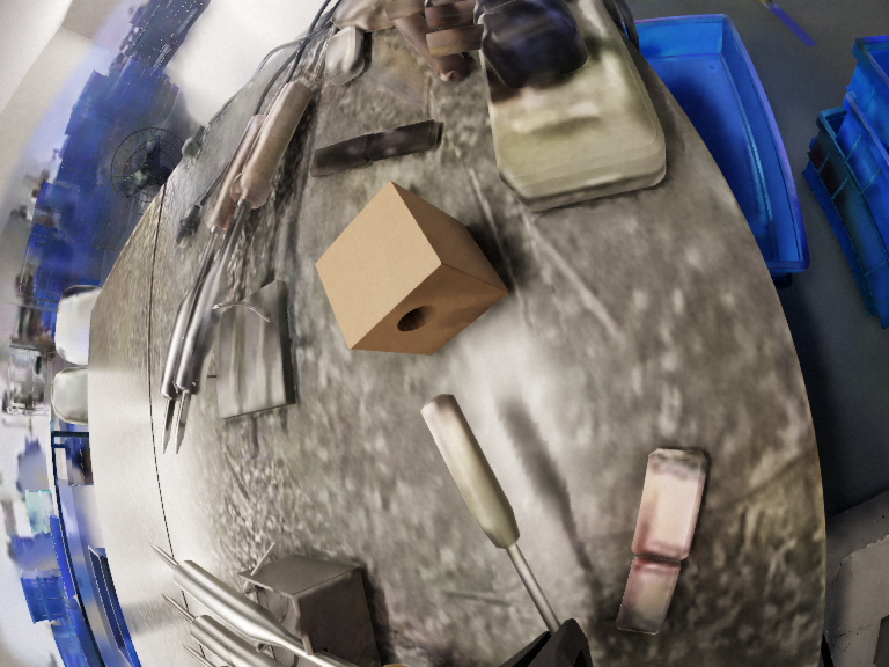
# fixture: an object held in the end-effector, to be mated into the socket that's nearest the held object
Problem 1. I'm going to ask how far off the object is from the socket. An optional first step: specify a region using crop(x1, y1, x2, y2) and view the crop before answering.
crop(310, 280, 600, 570)
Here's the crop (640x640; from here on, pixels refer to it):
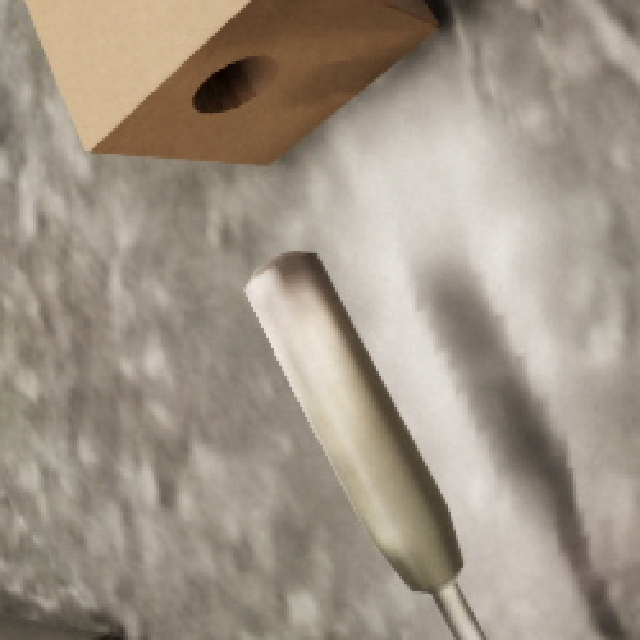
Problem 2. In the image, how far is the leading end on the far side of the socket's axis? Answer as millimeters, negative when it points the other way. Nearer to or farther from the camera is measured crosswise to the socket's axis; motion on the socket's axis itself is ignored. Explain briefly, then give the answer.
Leading end at (276, 261), socket at (236, 85)
Gap along the axis ≈ 29.5 mm
Pushed straight in, it lands at (205, 122)
Its miss has a component of 18.5 px away from the camera
Scale that way ≈ 2.4 px/mm
Offset = 18.5 / 2.4 = 7.7 mm
=> +7.7
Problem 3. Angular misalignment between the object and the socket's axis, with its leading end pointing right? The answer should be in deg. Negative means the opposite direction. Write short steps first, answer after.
Leading end at (276, 261)
50 mm back along its center line: (409, 523)
If it were straight, that would be at (414, 523)
The difference has a component of 5.1 px left
At about 6.15 px/mm, that's 5.1 / 6.15 = 0.8 mm
Its tail end leans asin(0.8 / 50) = 1° that way, so its leading end points right
=> +1
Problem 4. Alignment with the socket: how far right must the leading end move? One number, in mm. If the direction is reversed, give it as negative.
+7.9
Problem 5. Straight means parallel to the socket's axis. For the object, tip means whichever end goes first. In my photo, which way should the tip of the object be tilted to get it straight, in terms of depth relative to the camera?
Away from the camera
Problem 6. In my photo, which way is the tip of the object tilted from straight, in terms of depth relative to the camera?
Toward the camera
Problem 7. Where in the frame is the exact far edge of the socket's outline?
(244, 103)
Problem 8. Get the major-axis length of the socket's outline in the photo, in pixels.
96 px
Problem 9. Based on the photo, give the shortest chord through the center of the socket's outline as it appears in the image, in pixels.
42 px
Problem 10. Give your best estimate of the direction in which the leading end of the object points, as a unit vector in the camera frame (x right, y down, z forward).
[-0.44, -0.84, 0.32]
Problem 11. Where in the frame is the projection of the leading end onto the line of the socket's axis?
(312, 229)
